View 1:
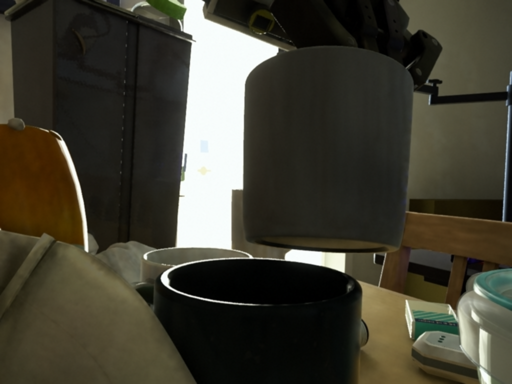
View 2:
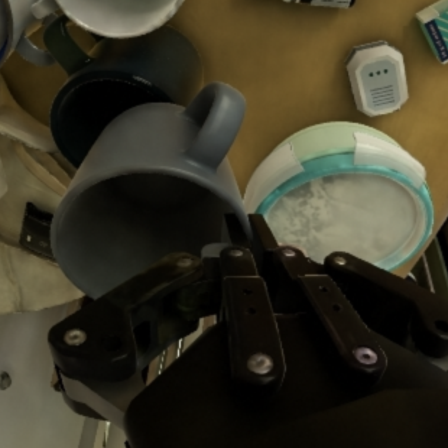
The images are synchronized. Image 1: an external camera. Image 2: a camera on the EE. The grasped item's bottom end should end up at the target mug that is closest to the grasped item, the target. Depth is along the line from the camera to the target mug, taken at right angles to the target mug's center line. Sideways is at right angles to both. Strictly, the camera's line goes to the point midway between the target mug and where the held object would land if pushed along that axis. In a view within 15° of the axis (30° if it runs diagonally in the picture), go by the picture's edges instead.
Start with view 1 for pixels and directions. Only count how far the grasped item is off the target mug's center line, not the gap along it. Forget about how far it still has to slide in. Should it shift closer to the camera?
Yes
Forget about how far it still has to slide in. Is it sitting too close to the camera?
No
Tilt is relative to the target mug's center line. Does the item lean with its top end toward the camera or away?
away
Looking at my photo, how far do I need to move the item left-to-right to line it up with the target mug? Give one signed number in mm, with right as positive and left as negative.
-29.2 mm
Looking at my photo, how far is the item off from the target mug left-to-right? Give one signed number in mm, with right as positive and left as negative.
+29.2 mm
